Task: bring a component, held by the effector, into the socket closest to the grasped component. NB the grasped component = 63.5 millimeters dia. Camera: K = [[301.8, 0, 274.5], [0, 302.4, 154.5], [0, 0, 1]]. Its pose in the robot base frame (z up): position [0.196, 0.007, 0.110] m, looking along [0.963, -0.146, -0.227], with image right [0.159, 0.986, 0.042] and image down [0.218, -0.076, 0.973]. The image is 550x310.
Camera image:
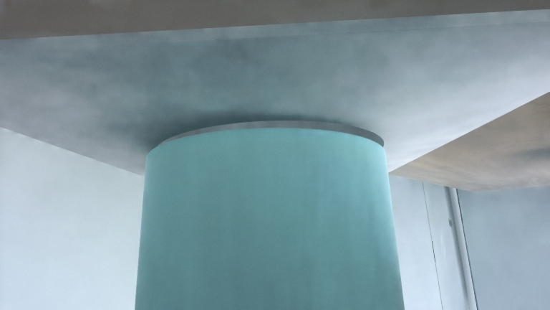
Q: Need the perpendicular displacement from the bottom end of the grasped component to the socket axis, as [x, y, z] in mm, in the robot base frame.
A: [3.6, 0.4, 0.0]
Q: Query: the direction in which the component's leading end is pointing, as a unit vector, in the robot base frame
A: [0.02, 0.01, -1.00]
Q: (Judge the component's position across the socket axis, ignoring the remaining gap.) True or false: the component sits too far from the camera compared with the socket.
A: False
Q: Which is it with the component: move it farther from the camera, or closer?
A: Move it farther from the camera, 3.4 mm.
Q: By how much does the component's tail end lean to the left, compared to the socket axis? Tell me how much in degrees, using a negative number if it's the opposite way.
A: 1
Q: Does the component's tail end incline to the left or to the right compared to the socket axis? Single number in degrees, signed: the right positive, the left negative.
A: -1
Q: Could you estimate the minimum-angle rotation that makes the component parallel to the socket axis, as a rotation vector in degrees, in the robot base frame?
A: [-1, 1, 0]
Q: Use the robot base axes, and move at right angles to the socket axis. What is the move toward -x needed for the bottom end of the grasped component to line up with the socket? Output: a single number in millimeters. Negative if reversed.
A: -3.6
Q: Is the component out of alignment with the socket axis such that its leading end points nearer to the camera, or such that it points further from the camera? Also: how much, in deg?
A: Further, 1 degree
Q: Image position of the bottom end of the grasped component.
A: (267, 164)
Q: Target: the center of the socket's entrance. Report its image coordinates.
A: (270, 157)
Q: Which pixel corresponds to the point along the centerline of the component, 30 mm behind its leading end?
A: (269, 277)
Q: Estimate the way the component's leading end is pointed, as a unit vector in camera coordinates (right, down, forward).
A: [-0.03, -0.97, 0.24]
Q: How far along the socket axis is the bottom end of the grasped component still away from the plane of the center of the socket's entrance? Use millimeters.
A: 2.8 mm
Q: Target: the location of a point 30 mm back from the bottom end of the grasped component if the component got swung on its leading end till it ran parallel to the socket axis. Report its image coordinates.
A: (271, 276)
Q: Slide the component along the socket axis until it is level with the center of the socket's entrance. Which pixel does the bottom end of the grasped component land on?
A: (266, 154)
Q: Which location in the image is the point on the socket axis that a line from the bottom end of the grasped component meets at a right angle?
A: (270, 166)
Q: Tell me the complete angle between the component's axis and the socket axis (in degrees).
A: 1 degree
